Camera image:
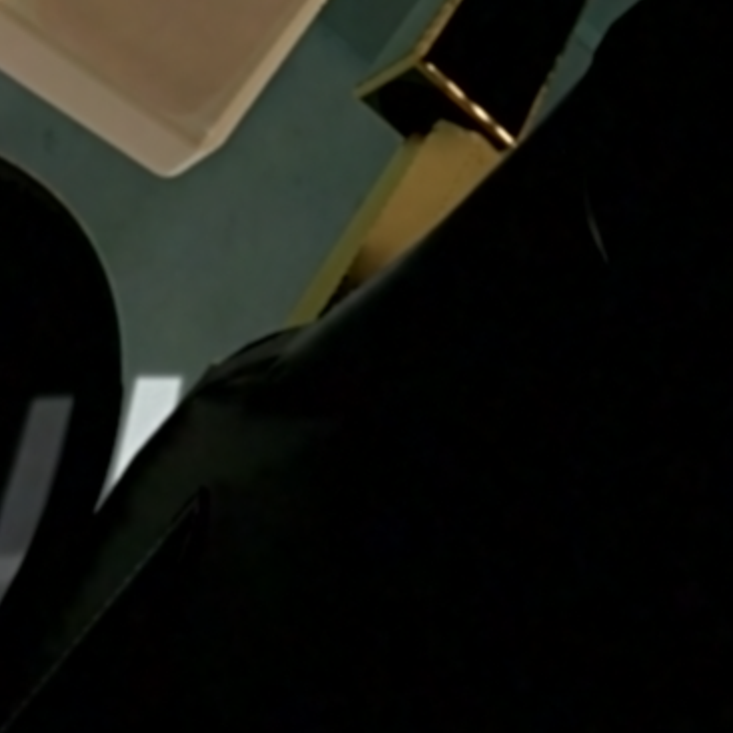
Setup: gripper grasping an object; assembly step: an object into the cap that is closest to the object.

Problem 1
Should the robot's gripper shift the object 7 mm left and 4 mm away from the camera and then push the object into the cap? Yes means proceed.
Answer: Yes. It's already straight, so go ahead.
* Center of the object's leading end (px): (460, 158)
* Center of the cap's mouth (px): (429, 122)
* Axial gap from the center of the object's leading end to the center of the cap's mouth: 4 mm
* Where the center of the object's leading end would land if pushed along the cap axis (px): (473, 135)
